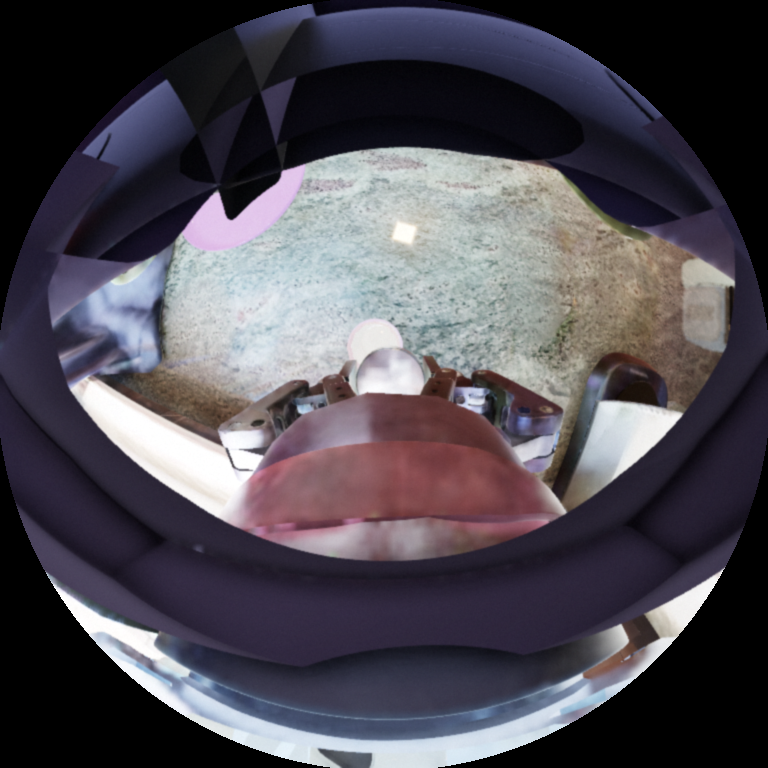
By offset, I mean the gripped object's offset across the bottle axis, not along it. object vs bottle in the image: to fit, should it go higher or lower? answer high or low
high
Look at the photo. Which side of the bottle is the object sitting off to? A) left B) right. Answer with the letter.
B
